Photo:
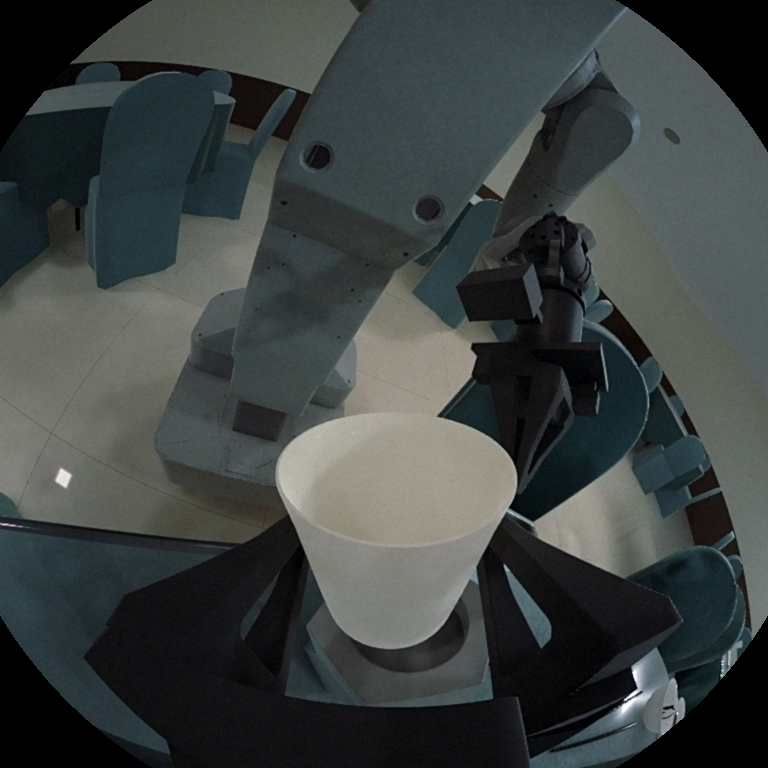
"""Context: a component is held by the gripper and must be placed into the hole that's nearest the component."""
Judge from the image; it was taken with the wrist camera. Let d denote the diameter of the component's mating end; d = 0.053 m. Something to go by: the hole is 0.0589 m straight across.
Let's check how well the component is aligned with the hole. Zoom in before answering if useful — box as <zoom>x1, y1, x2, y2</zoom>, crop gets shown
<zoom>200, 410, 540, 750</zoom>
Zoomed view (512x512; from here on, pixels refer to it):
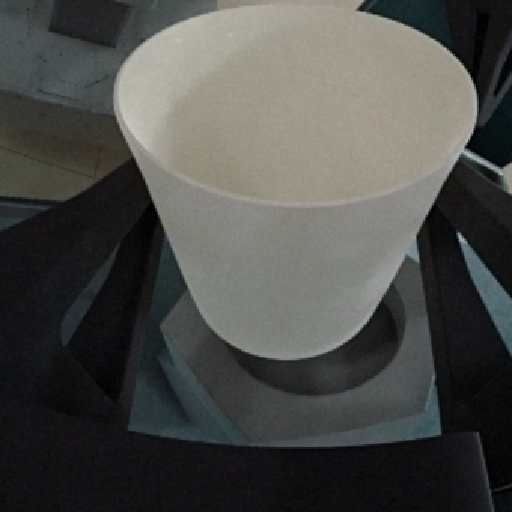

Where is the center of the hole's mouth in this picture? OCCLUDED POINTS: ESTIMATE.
[313, 314]

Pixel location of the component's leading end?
[285, 285]

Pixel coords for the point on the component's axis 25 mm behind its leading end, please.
[289, 232]

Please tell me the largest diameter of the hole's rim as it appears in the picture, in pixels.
185 px

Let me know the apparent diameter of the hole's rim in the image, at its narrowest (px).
148 px

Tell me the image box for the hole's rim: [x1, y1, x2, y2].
[220, 247, 405, 395]

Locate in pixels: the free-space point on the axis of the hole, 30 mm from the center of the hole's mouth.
[320, 265]

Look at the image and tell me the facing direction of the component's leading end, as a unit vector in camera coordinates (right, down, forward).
[-0.02, 0.95, 0.30]

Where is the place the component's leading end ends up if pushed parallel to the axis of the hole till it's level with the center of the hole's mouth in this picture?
[284, 323]

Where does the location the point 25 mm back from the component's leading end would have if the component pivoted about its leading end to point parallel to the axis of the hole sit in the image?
[288, 233]

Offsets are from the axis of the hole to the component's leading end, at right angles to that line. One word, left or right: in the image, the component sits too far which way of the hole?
left

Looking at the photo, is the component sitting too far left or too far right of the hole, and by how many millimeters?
Too far left, 9.0 mm

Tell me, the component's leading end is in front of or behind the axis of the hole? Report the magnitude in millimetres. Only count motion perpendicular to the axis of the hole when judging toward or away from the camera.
in front, 4.0 mm

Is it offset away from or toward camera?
Toward
